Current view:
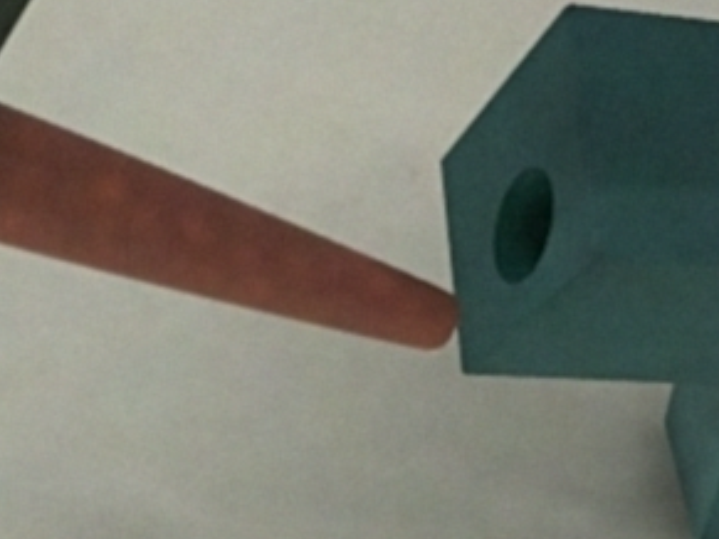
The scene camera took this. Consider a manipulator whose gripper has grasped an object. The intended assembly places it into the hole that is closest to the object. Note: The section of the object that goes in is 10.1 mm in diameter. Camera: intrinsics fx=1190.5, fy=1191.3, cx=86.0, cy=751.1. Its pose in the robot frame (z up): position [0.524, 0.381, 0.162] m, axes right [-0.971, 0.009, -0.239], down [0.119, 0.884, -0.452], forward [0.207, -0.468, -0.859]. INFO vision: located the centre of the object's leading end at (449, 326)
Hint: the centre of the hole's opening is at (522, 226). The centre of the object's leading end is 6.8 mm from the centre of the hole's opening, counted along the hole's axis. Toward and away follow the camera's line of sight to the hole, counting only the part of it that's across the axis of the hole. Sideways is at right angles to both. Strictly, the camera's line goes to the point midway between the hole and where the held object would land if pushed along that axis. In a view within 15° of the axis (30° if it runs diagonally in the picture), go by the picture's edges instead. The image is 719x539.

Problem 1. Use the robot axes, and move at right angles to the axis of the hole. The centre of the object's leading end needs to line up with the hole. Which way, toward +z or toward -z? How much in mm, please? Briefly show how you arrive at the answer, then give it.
Move toward the bottom of the picture ≈ -10.3 mm, along [0.24, 0.63, -0.73]
Move away from the viewer ≈ 0.5 mm, along [0.34, -0.76, -0.55]
z: -10.3 × -0.73 + 0.5 × -0.55 = 7.2 mm
So: 7.2 mm +z

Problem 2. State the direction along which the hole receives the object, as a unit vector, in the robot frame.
[-0.91, -0.12, -0.40]

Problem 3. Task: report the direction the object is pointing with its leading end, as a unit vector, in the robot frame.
[-0.81, -0.01, -0.59]

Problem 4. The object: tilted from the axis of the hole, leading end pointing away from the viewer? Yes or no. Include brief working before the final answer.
If it were straight, the object would be seen about 62° from end-on
It's seen about 59° from end-on
Its rear end leans 62 - 59 = 3° toward the viewer, so its leading end points away from the viewer
So: yes

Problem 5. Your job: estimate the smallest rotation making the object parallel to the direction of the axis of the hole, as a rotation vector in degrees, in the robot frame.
[-4, 12, 5]

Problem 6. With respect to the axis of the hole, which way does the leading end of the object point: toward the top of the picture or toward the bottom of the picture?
down

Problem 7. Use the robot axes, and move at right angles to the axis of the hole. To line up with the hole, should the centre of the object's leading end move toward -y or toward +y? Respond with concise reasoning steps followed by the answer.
Move toward the bottom of the picture ≈ -10.3 mm, along [0.24, 0.63, -0.73]
Move away from the viewer ≈ 0.5 mm, along [0.34, -0.76, -0.55]
y: -10.3 × 0.63 + 0.5 × -0.76 = -6.9 mm
So: -y

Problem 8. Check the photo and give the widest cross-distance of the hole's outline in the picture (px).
120

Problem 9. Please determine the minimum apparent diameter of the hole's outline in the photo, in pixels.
56

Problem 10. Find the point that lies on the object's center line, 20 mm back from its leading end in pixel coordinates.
(289, 272)

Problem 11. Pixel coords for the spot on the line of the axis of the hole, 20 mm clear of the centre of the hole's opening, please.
(348, 214)

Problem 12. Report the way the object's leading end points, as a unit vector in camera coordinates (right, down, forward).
[0.93, 0.16, 0.34]

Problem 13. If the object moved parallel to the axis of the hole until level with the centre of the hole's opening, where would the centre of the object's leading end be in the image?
(506, 329)

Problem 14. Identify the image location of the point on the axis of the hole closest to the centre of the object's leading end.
(464, 222)
